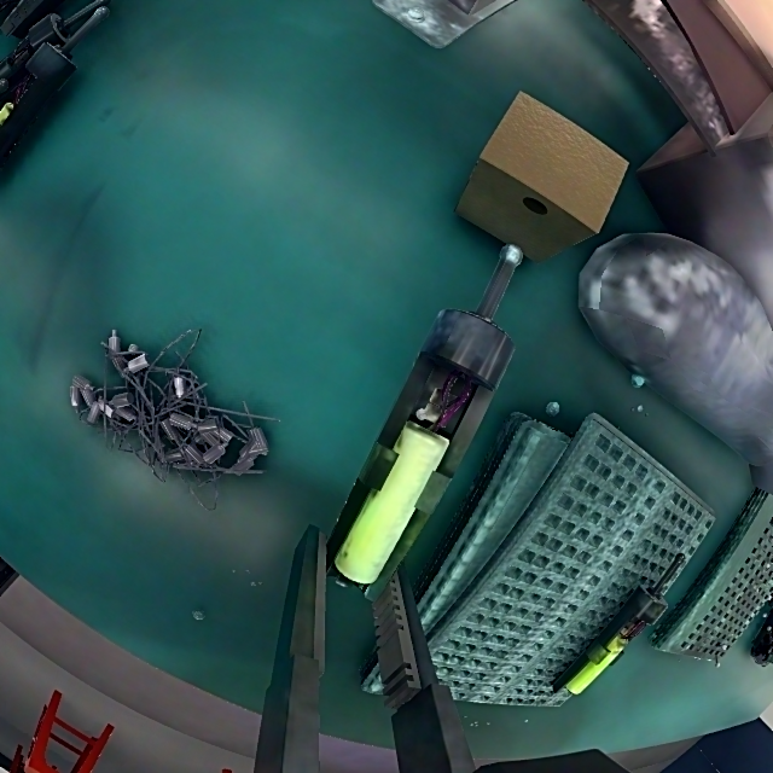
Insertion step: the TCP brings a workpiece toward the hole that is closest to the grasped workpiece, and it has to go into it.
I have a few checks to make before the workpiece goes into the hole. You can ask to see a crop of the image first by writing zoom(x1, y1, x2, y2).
zoom(430, 140, 610, 320)
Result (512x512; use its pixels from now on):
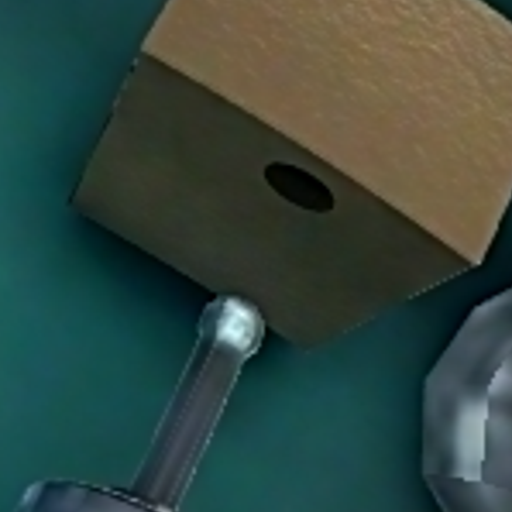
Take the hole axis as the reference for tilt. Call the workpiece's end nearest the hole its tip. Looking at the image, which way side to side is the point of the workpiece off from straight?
Left
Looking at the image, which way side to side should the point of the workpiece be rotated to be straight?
Right
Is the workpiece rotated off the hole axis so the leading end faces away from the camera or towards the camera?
away
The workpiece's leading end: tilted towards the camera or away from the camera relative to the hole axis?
away
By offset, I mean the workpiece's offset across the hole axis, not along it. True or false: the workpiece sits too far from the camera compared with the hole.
True
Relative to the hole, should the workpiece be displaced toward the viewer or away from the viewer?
Toward the viewer
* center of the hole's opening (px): [299, 187]
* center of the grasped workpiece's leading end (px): [242, 303]
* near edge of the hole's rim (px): [307, 171]
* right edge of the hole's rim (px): [334, 207]
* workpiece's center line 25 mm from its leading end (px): [162, 480]
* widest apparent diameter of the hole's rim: 80 px
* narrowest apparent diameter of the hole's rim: 34 px
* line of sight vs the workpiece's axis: 61°
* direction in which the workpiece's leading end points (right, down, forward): [0.45, -0.89, 0.04]
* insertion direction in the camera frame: [0.49, -0.86, -0.11]
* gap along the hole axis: 15.2 mm
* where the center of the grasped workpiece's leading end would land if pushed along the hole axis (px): [295, 204]
